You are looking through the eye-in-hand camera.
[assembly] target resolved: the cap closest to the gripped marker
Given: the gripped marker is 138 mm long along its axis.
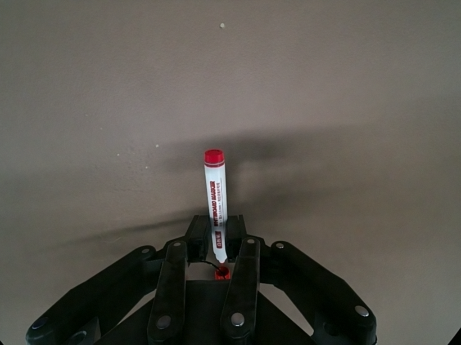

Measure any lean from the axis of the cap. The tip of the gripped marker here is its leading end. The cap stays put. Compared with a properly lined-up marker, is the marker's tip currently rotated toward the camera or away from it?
The tip is rotated 15° away from the camera.
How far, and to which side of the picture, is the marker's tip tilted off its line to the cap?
2° to the right
